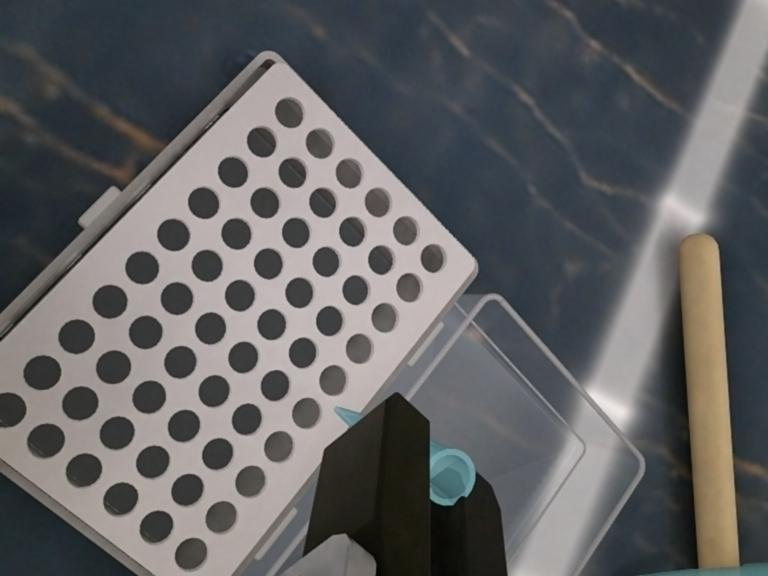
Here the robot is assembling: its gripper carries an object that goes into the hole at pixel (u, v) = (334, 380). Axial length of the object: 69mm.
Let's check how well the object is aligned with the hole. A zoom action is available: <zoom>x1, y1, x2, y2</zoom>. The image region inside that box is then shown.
<zoom>260, 330, 400, 470</zoom>
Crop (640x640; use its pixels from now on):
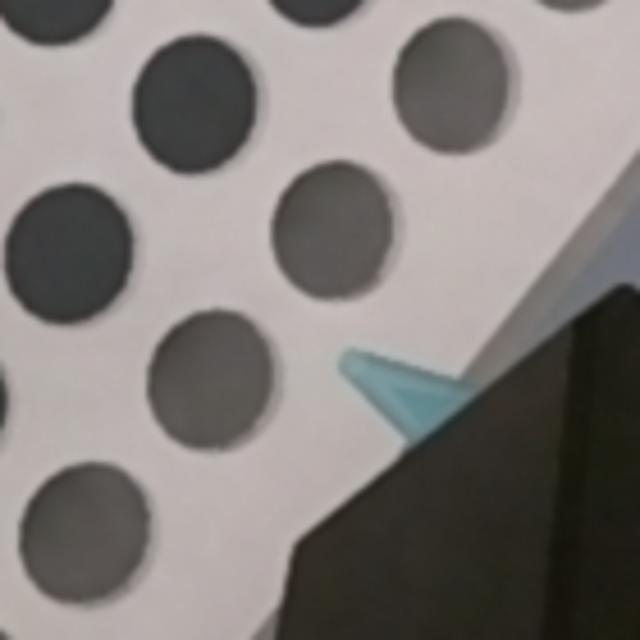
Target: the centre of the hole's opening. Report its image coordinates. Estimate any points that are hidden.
[339, 231]
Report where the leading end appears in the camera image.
[351, 363]
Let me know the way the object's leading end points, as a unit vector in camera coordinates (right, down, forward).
[-0.32, -0.02, 0.95]
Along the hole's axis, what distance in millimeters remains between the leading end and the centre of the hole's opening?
4.8 mm
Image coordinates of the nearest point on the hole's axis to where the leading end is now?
[368, 237]
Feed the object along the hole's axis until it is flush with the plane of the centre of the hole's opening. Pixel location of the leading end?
[322, 354]
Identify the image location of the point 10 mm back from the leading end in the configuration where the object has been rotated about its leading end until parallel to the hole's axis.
[417, 384]
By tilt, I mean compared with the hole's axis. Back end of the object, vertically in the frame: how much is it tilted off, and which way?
4°, down
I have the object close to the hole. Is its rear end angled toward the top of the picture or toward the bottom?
Bottom
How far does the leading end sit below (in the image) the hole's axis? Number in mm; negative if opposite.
+6.7
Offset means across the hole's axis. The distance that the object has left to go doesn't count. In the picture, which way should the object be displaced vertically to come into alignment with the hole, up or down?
Up
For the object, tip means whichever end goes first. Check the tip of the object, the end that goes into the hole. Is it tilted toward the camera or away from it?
Away from it
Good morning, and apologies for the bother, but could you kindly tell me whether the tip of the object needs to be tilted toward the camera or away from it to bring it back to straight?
Toward
